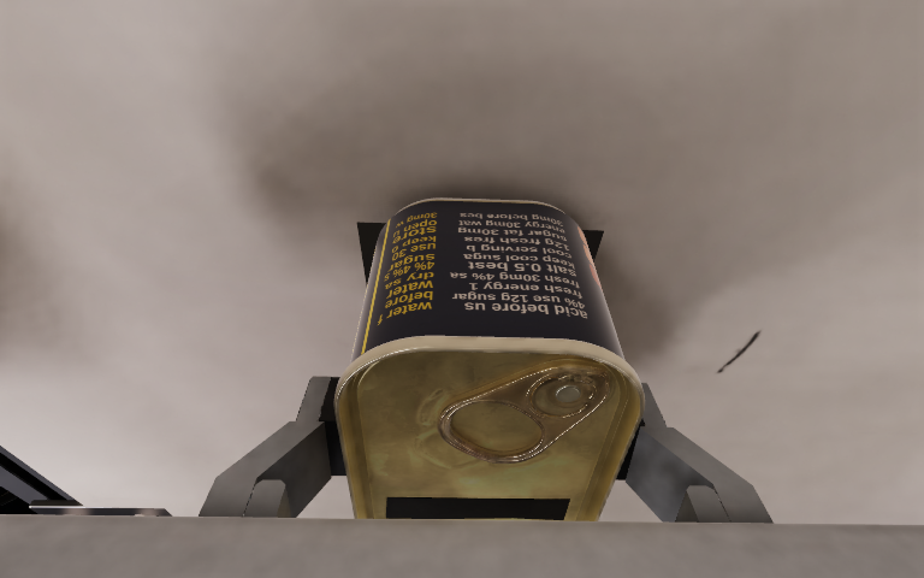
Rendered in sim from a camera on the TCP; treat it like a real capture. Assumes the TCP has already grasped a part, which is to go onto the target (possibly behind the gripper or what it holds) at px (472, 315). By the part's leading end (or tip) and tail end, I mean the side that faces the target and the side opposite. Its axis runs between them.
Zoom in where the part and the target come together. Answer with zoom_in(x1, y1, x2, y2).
zoom_in(200, 40, 690, 530)
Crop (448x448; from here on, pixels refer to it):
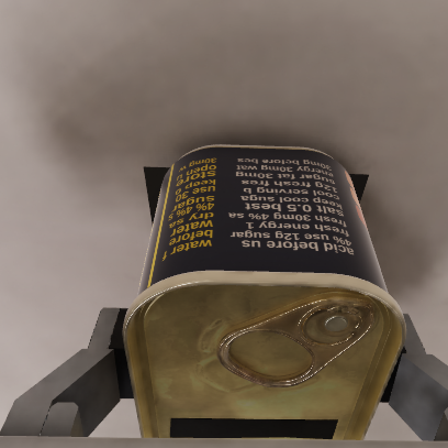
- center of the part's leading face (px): (250, 270)
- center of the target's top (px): (249, 251)
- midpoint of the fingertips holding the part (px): (254, 325)
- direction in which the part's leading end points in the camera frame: [0.00, -0.66, 0.75]
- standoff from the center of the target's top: 7 mm
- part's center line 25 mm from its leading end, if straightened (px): (251, 343)
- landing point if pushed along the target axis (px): (250, 253)
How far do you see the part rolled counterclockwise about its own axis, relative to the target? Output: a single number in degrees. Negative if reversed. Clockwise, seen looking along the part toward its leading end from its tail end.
0
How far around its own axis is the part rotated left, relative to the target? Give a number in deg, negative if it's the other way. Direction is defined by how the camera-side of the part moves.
0
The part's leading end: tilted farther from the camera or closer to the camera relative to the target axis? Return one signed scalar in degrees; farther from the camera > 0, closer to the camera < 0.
8
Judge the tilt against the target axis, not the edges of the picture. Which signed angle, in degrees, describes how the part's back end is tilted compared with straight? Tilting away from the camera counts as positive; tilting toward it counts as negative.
-8°
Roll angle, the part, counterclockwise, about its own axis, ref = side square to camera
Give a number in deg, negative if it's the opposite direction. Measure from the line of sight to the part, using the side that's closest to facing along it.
-4
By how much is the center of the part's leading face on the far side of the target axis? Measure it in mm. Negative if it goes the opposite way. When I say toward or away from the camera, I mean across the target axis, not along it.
1
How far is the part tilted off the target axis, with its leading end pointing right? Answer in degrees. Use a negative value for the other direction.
-1
